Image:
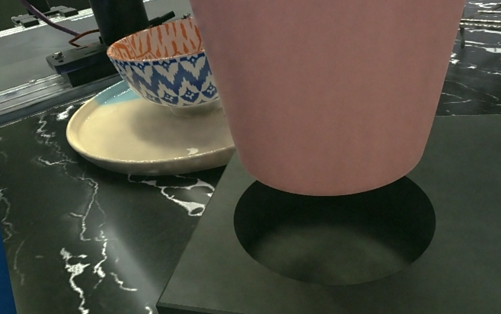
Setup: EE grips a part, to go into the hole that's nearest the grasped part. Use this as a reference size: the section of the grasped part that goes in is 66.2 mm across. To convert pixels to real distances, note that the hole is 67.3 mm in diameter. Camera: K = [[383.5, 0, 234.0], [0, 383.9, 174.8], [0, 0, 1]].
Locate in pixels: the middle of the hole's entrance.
(328, 208)

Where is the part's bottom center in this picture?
(326, 144)

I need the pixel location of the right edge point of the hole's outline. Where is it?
(433, 206)

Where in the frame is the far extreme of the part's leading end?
(325, 107)

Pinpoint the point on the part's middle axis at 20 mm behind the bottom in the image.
(324, 88)

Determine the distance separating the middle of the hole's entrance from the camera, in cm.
13.9 cm

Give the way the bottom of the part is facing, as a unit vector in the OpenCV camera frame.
[0.16, 0.82, 0.54]

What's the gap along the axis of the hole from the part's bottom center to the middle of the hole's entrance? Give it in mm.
20.3 mm

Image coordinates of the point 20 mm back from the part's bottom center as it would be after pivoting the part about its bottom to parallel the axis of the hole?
(324, 88)

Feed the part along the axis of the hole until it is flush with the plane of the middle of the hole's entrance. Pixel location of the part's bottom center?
(328, 191)

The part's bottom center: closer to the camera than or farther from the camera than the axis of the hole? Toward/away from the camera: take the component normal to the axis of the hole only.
Farther

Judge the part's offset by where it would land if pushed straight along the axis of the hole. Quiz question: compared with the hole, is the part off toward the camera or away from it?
Away from it

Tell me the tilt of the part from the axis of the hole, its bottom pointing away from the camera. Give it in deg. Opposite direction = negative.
0
